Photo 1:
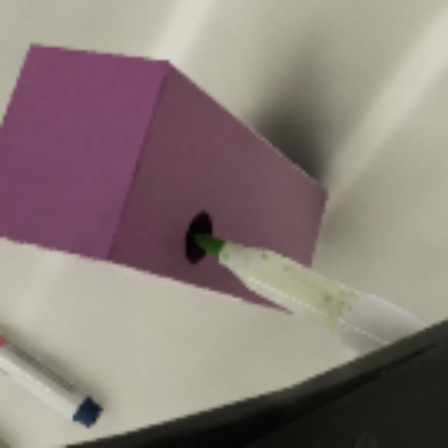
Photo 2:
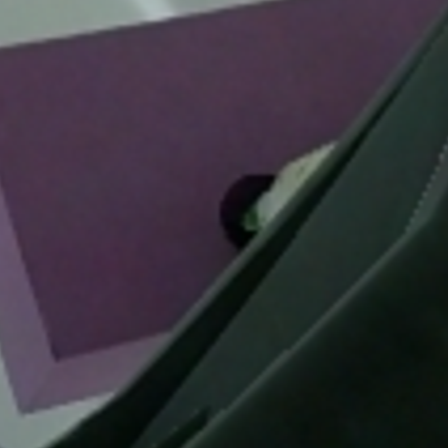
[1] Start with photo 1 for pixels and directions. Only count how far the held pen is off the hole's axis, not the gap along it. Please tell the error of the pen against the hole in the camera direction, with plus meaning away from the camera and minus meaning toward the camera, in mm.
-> -2.4 mm
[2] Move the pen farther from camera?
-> Yes
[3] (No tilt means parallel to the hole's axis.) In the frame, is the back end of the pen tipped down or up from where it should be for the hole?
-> down
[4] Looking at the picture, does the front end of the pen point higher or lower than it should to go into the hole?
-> higher
